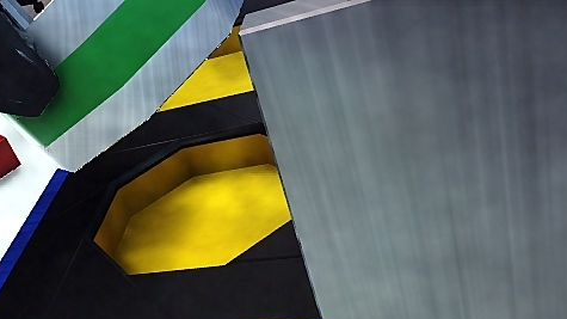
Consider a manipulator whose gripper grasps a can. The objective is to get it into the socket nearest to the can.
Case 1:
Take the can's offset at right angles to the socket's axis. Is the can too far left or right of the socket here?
left
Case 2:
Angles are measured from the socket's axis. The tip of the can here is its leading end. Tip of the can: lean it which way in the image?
Left
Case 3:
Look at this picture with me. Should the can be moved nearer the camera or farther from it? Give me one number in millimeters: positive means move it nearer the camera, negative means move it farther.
-1.4 mm
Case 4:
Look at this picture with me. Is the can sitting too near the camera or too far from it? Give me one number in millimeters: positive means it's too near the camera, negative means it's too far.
+1.4 mm
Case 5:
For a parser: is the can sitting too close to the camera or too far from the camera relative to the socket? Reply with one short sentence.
It is too close to the camera.
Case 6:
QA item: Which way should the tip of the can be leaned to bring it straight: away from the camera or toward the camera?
The tip should be leaned 10.5° away from the camera.
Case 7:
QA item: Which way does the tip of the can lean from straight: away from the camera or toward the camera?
The tip leans 10.5° toward the camera.
